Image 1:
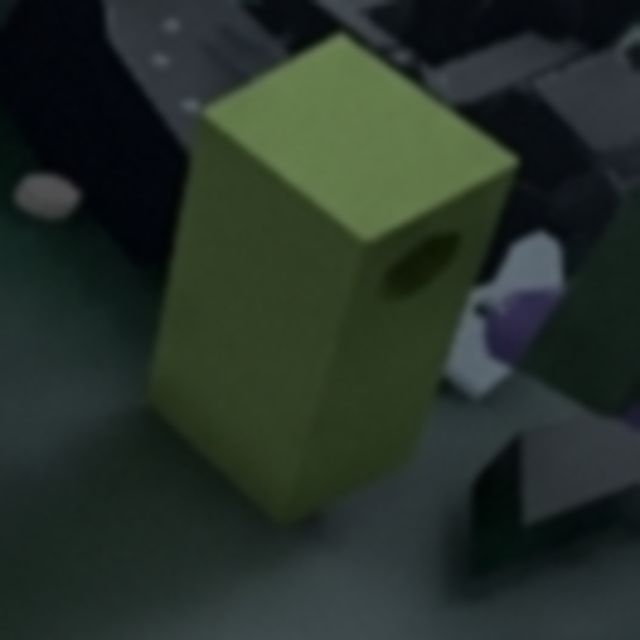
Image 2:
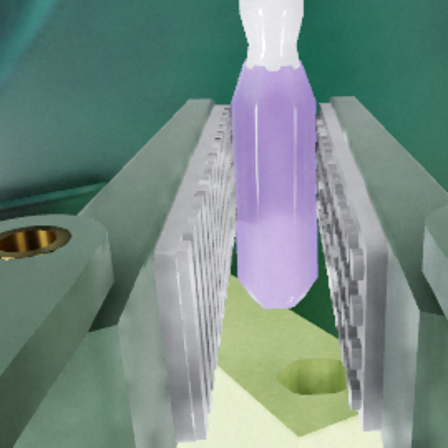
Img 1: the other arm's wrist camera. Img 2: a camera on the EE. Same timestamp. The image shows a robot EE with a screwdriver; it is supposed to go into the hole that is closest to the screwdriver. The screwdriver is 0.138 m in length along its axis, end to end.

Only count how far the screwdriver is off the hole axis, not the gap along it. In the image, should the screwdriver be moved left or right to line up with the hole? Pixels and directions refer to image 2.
Right
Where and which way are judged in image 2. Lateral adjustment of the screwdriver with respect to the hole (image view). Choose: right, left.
Right
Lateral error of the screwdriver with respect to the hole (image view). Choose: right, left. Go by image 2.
Left
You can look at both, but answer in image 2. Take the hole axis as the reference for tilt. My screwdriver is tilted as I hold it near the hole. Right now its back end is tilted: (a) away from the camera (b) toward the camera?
b
